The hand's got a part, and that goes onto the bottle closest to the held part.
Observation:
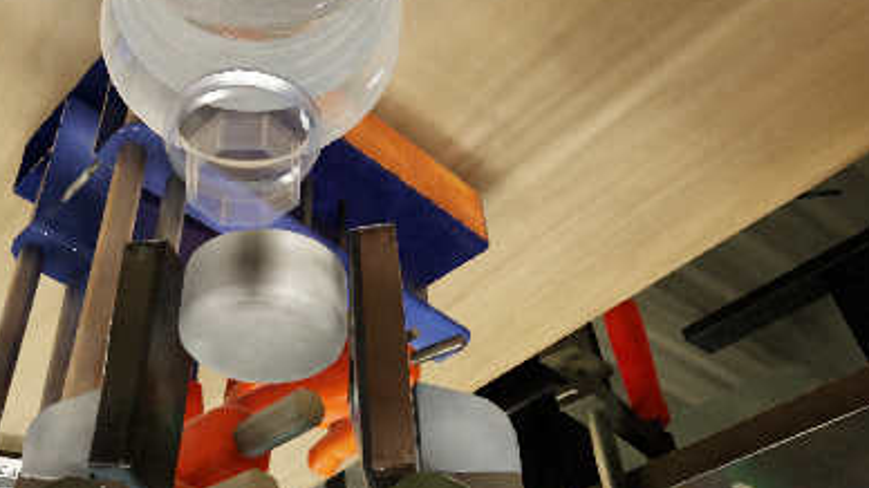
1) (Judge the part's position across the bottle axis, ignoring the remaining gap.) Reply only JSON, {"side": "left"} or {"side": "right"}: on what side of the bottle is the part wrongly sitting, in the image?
{"side": "right"}
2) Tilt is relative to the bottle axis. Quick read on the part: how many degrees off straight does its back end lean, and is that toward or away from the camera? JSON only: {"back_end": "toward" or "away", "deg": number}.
{"back_end": "away", "deg": 4}
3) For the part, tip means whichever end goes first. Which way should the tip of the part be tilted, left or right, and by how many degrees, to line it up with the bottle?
Left, 2 degrees
